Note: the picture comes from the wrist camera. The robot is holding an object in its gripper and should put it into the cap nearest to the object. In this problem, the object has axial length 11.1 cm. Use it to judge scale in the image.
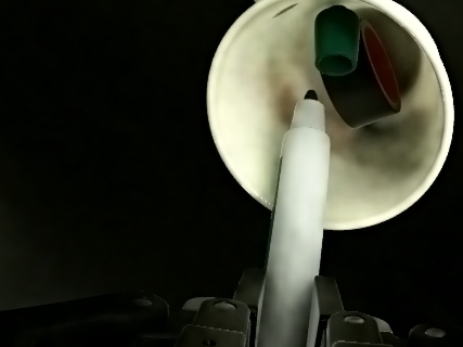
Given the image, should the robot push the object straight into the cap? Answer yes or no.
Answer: No. Swing the object's tail end 3° to the far side, pivoting on its leading end. Shift the object 8.5 mm right and 5.2 mm to the near side. Then slide it straight in.
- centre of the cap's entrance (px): (335, 65)
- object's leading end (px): (311, 91)
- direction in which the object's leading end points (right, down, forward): [0.16, -0.81, 0.56]
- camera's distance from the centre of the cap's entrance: 19.2 cm
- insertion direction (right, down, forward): [0.17, -0.84, 0.52]
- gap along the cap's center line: 9.9 mm
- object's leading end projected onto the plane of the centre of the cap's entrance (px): (313, 70)
